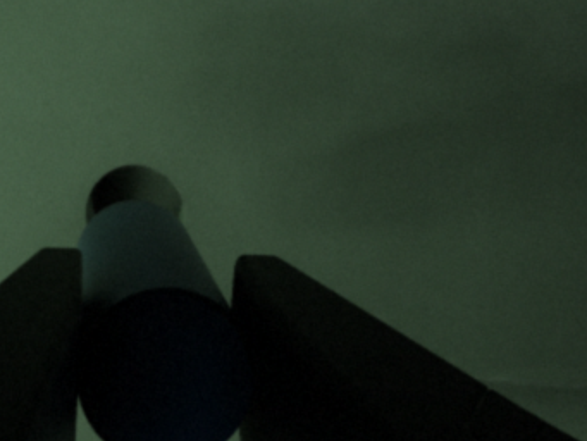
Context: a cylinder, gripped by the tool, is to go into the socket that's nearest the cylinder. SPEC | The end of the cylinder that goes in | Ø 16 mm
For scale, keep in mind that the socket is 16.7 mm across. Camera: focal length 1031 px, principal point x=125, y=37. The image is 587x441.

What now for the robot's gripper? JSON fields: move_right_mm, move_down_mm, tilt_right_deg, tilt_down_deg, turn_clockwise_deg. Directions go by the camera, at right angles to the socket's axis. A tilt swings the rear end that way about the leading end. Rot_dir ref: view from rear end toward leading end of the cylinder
{"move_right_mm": -0.8, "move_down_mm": 1.9, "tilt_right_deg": -5, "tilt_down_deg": 3, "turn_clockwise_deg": 0}
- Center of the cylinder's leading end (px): x=134, y=257
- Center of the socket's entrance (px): x=135, y=213
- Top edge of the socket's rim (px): x=135, y=164
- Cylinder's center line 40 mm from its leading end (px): x=157, y=344
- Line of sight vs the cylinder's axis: 12 degrees
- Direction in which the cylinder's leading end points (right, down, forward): [-0.05, 0.00, 1.00]
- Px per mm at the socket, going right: 5.8

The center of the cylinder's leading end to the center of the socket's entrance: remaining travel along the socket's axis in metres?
Unclear from nearly end-on: roughly 0.0290 to 0.0480 m. A side view would help.
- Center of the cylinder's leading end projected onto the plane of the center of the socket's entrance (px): x=139, y=202
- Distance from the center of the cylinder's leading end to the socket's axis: 0.0021 m
